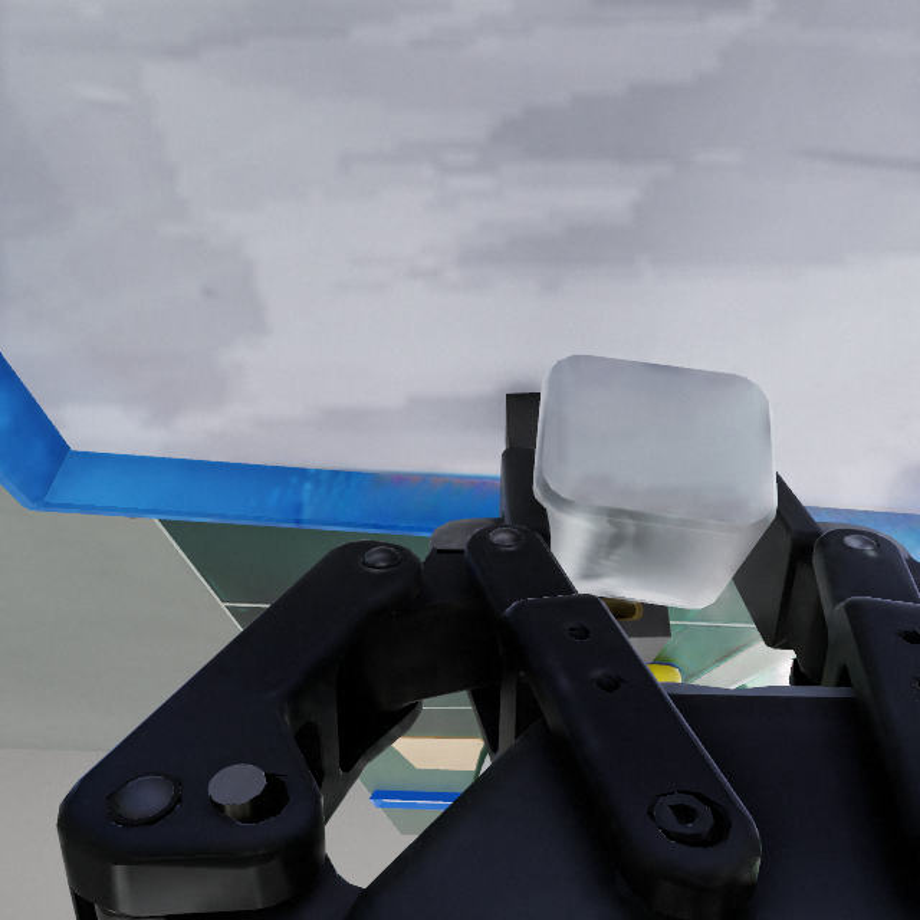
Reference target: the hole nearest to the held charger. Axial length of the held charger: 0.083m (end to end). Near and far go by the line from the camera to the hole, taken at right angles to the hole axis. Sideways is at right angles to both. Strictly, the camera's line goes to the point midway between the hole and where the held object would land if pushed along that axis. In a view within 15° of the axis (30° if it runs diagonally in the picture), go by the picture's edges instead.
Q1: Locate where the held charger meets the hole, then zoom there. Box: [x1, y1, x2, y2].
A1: [510, 470, 750, 710]
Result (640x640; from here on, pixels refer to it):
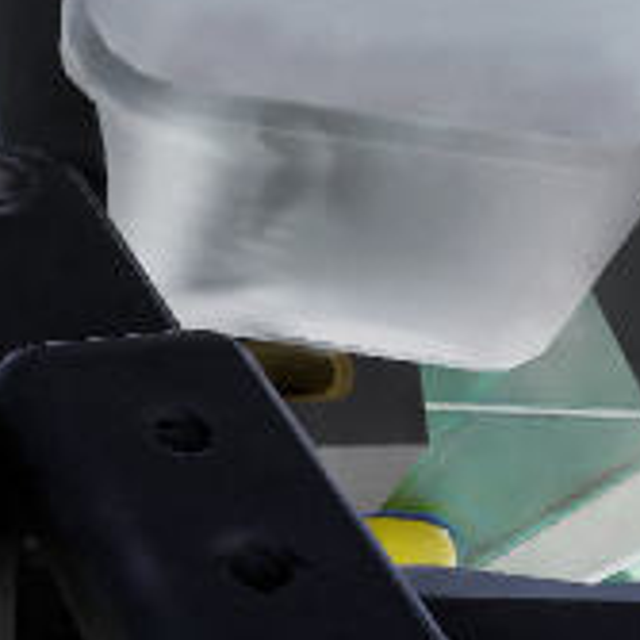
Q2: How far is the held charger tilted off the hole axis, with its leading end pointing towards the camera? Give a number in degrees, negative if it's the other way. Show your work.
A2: If it were straight, the held charger would be seen about 17° from end-on
It's seen about 20° from end-on
Its tail end leans 20 - 17 = 3° further from the camera, so its leading end points nearer to the camera
Answer: 3
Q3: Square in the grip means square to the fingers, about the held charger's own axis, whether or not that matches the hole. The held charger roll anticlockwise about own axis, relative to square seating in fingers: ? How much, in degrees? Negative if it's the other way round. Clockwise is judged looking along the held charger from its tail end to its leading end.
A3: -5
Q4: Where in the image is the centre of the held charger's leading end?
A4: (220, 333)
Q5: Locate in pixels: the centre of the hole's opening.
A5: (213, 373)
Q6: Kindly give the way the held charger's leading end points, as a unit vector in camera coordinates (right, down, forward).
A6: [0.00, 0.45, 0.89]
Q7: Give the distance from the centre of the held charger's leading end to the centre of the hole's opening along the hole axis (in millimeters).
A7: 14.8
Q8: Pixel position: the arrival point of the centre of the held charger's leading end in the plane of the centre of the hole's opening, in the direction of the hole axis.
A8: (205, 373)
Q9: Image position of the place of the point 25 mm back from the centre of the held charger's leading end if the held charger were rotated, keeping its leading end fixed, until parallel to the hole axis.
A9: (251, 250)
